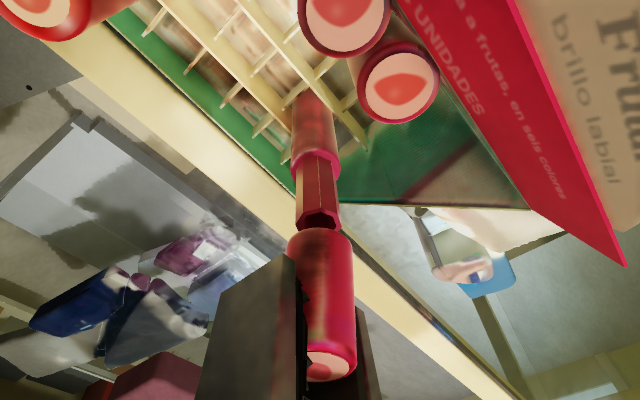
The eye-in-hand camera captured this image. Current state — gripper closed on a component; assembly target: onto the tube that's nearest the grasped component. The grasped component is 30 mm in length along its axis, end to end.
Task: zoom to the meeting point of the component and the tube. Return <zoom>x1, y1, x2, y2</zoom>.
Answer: <zoom>220, 130, 490, 400</zoom>
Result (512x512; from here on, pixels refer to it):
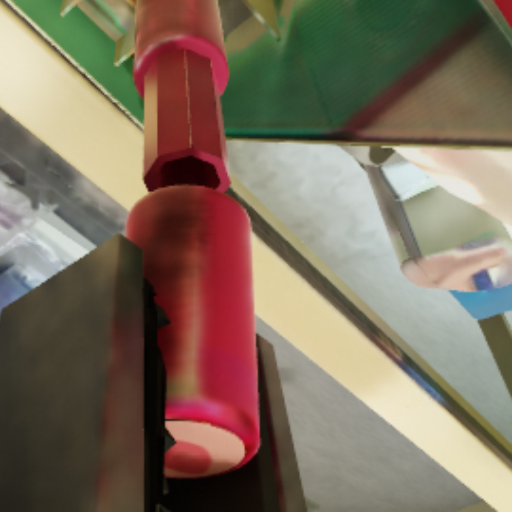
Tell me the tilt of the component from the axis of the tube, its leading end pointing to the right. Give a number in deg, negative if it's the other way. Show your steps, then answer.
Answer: Leading end at x=188, y=225
30 mm back along its center line: x=178, y=448
If it were straight, that would be at x=201, y=439
The difference has a component of 23.2 px to the left
At about 9.69 px/mm, that's 23.2 / 9.69 = 2.4 mm
Its tail end leans asin(2.4 / 30) = 5° that way, so its leading end points to the right
Answer: +5
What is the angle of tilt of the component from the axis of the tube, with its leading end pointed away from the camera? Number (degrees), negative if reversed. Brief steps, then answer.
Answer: If it were straight, the component would be seen about 46° from end-on
It's seen about 50° from end-on
Its tail end leans 50 - 46 = 4° further from the camera, so its leading end points nearer to the camera
Answer: -4
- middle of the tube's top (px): x=187, y=181
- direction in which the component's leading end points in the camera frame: [0.03, -0.68, 0.73]
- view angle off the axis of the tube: 43 deg
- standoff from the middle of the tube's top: 8.9 mm
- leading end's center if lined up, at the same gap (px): x=190, y=226
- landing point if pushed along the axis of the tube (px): x=186, y=180
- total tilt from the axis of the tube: 6 deg
